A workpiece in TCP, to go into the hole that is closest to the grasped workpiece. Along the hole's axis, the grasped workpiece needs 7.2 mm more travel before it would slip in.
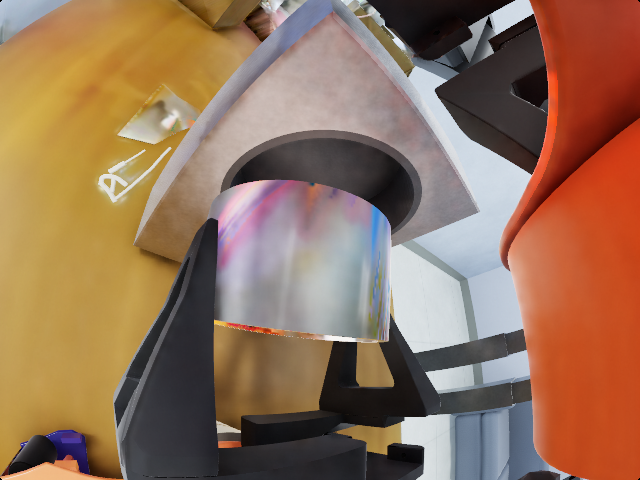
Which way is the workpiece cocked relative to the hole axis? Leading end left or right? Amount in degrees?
6 deg right
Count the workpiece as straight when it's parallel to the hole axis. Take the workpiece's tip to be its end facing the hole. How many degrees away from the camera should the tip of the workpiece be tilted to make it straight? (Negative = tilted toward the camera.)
7°
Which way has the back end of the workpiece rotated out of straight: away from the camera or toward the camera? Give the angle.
Away from the camera, 7°
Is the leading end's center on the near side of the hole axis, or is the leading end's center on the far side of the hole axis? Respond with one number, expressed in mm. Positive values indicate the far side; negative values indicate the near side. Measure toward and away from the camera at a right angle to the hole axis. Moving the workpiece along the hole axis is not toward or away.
7
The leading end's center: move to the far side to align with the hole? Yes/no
no
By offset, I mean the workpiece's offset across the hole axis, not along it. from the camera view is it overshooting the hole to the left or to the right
to the left
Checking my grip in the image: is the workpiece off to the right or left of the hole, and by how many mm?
Left, 10 mm
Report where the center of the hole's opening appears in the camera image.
(321, 209)
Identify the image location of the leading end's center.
(299, 231)
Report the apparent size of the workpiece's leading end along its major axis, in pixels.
182
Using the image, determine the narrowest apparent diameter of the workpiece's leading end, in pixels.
77
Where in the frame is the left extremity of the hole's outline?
(230, 210)
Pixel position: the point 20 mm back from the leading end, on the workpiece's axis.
(293, 273)
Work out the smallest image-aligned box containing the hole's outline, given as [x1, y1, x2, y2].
[228, 137, 414, 250]
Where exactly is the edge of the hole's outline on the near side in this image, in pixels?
(325, 137)
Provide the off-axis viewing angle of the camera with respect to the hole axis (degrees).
55
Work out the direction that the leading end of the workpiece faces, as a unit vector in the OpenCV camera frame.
[0.09, -0.92, 0.37]
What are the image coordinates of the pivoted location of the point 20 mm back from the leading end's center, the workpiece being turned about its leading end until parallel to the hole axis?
(298, 271)
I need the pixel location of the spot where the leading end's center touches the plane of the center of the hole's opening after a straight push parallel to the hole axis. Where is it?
(299, 218)
